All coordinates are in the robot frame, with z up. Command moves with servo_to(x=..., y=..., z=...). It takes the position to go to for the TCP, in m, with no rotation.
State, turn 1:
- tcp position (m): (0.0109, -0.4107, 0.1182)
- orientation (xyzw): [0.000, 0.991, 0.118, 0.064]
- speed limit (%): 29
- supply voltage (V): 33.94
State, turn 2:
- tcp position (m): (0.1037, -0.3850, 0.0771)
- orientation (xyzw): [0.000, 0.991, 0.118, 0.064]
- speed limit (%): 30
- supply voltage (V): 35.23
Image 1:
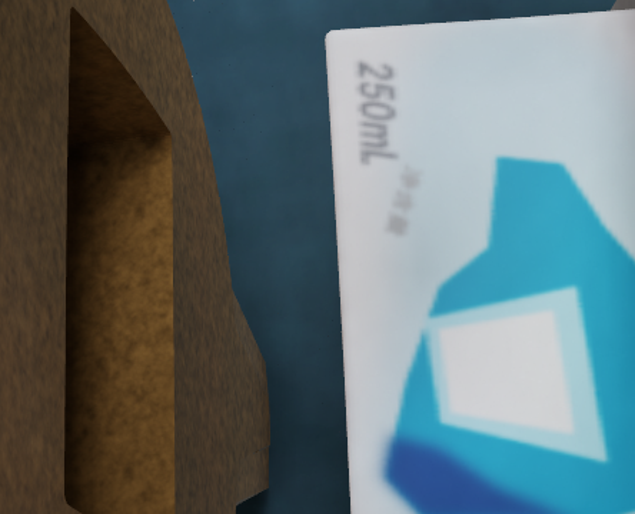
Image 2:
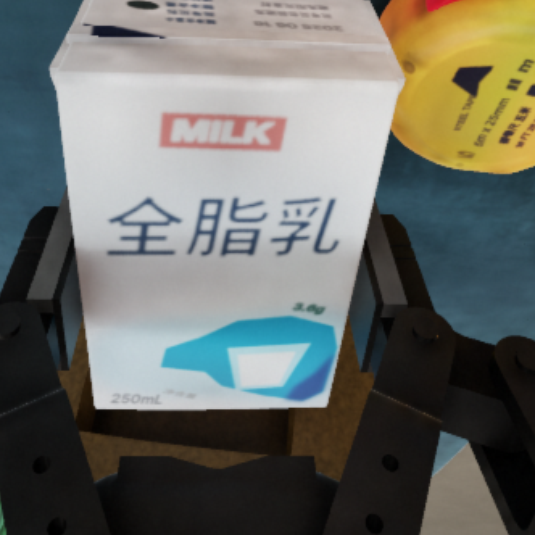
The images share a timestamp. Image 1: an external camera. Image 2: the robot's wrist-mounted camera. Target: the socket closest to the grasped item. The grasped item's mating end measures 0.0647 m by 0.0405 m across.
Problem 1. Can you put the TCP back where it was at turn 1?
servo_to(x=0.0109, y=-0.4107, z=0.1182)
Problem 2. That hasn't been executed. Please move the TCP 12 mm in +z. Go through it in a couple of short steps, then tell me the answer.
Now at (0.1037, -0.3850, 0.0771)
Move by (0.0000, 0.0000, 0.0120)
x: 0.1037 + 0.0000 = 0.1037
y: -0.3850 + 0.0000 = -0.3850
z: 0.0771 + 0.0120 = 0.0891
Answer: servo_to(x=0.1037, y=-0.3850, z=0.0891)
